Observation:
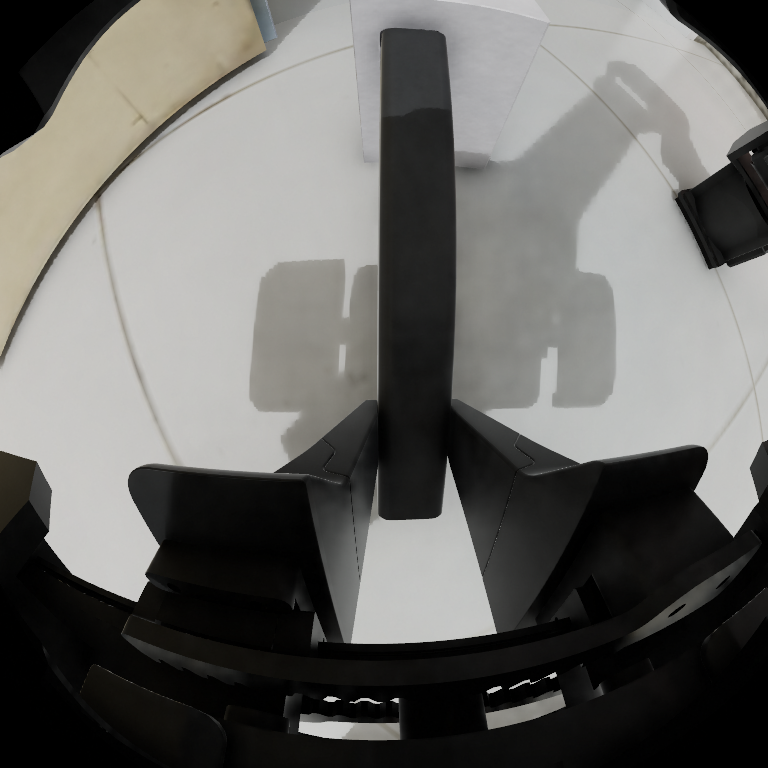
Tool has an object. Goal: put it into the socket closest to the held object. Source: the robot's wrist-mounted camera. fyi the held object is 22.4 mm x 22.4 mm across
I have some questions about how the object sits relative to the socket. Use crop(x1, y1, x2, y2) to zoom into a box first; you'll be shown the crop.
crop(300, 0, 590, 290)
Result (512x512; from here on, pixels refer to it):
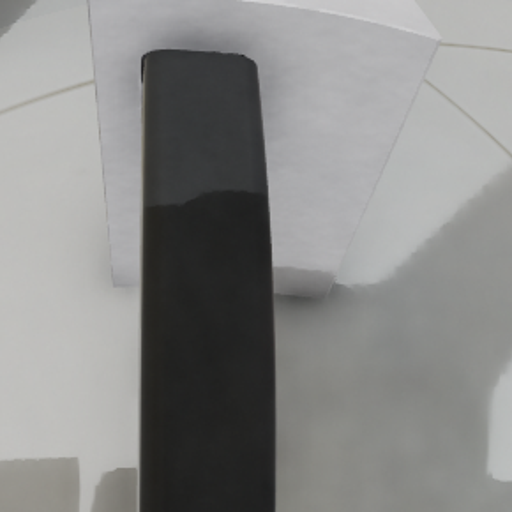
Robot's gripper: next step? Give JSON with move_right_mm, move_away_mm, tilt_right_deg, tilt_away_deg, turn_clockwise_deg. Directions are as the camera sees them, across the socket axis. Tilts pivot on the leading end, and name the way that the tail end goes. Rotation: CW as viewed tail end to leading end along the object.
{"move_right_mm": -0.5, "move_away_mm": 5.6, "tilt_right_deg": 2, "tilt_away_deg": -15, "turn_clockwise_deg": -3}
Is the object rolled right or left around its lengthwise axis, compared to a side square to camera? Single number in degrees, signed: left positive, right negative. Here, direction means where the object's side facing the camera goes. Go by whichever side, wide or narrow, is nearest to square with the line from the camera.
-7
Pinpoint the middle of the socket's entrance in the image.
[195, 93]
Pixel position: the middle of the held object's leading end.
[197, 83]
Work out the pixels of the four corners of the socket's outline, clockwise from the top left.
[138, 49], [258, 55], [245, 135], [139, 131]
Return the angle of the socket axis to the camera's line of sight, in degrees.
32°
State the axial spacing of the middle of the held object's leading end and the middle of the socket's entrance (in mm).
5 mm
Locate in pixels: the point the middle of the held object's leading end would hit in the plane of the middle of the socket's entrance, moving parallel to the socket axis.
[196, 74]
